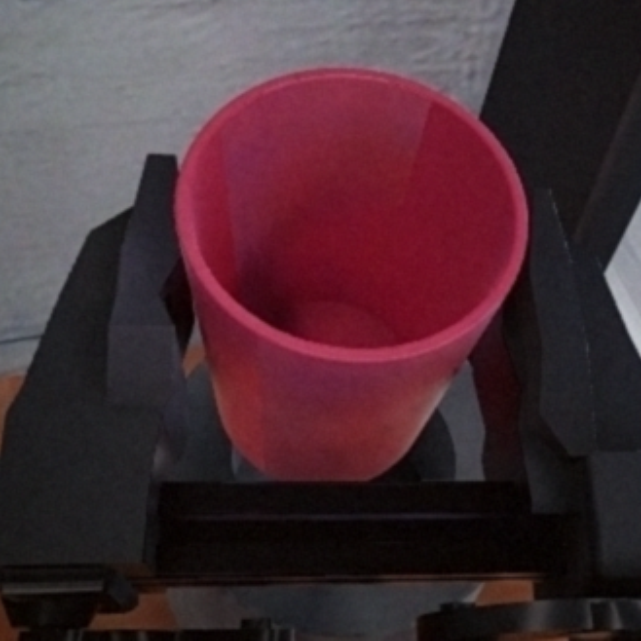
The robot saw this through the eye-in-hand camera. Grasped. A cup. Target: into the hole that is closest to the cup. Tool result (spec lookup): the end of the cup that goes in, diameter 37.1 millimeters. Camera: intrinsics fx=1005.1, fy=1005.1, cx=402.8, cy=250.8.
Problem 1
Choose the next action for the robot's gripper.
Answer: Tilt the cup's top 8.3 degrees farther from the camera, pivoting on its lower end. Shift the cup 6 mm right and 4 mm farther from the camera. Then guide it straight in.
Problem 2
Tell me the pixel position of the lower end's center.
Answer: (322, 390)
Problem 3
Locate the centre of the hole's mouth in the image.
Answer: (345, 452)
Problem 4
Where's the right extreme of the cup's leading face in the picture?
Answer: (424, 413)
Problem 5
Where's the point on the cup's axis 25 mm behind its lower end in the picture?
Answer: (335, 318)
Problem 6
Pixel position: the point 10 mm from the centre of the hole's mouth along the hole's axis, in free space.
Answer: (353, 425)
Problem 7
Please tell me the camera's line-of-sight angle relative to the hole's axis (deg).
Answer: 29.2
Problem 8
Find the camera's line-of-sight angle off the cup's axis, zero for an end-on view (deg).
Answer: 24.0
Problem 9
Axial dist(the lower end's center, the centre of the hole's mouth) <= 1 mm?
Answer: no
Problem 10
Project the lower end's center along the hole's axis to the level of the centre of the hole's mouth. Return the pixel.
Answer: (307, 463)
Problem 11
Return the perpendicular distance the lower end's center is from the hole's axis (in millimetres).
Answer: 7
